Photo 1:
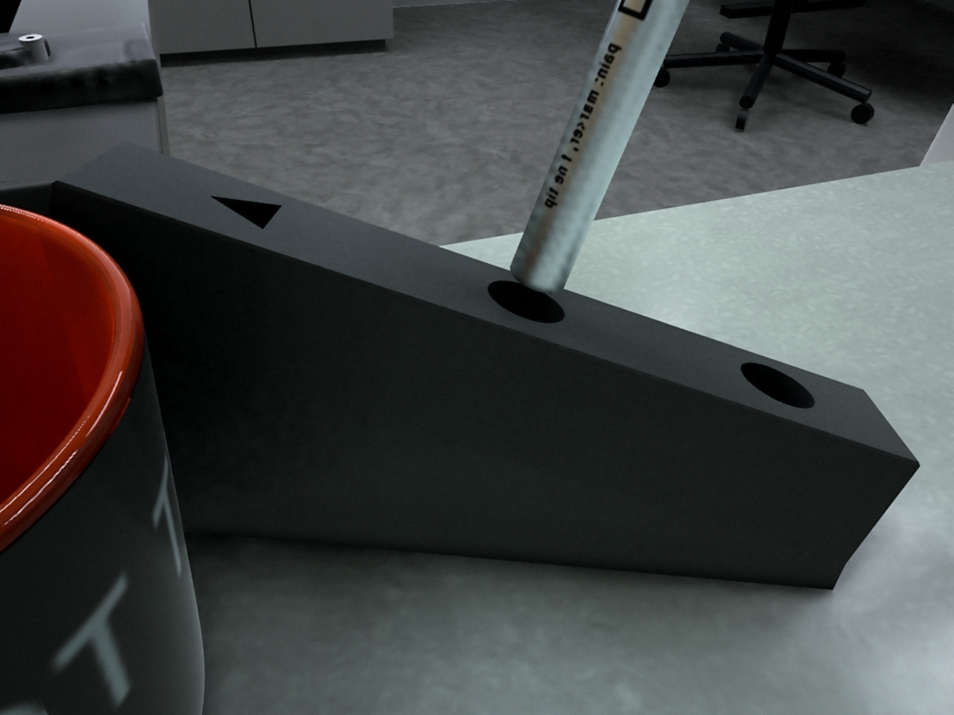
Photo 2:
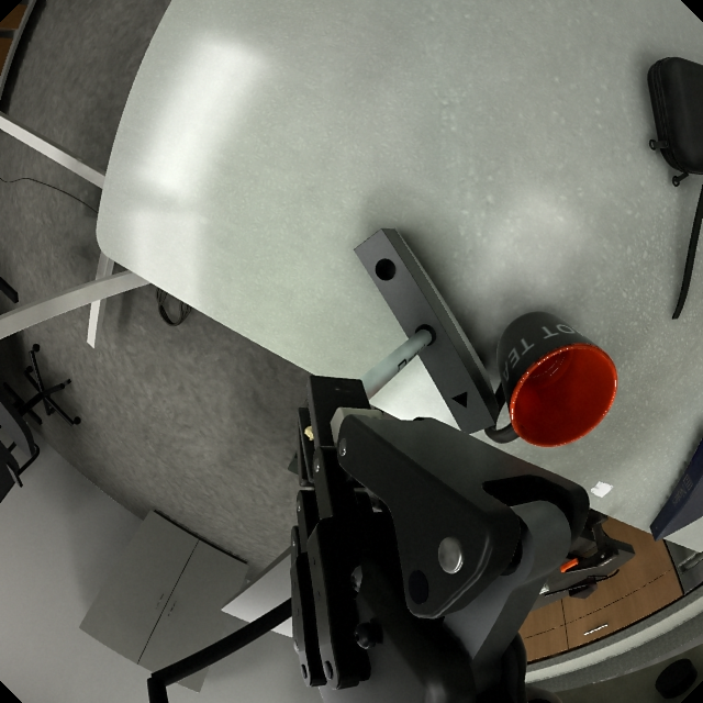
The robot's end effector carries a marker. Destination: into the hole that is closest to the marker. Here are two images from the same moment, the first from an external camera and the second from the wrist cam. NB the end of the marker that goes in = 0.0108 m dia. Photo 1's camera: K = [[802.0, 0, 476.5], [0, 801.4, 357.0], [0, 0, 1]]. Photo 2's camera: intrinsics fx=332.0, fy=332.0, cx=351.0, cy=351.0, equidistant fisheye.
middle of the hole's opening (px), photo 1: (526,301)
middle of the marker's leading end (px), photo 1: (534,282)
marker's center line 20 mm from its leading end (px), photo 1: (576,182)
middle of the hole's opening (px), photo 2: (425,335)
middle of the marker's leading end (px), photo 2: (424,336)
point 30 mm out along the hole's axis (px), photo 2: (412,348)
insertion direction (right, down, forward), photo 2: [0.47, -0.31, 0.83]
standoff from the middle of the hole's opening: 4 mm
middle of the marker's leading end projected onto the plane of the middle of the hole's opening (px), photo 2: (426,334)
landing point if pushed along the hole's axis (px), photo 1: (526,302)

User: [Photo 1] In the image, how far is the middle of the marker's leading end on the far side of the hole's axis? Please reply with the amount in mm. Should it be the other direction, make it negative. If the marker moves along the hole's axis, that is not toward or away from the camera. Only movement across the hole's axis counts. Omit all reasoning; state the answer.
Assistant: -1

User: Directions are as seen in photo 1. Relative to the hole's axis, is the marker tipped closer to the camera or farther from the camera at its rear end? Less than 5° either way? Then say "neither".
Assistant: neither

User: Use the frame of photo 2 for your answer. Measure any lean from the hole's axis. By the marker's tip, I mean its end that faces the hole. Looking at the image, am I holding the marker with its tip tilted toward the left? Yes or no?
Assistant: No

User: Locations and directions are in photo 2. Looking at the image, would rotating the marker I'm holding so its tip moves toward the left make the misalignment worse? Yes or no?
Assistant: No

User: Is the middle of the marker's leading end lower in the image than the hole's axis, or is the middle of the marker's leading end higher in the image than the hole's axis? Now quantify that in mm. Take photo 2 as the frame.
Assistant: 0 mm
